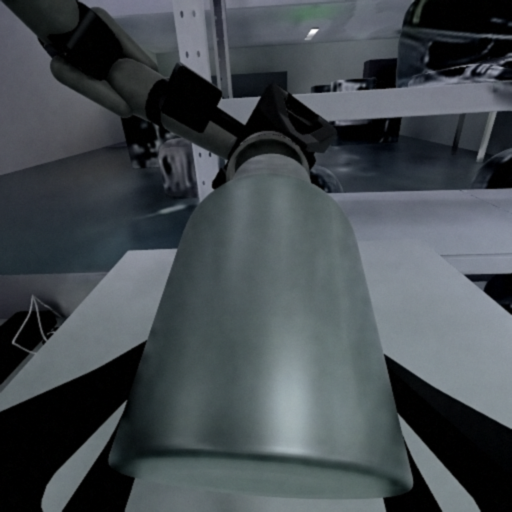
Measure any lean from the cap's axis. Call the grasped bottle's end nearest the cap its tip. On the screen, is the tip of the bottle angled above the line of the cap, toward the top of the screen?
Yes
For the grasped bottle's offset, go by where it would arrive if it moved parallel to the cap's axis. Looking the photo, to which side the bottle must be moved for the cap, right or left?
Left
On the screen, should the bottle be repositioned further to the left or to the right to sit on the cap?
It should be repositioned further to the left.
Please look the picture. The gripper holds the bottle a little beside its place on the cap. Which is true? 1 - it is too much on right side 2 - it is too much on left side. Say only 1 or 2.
1
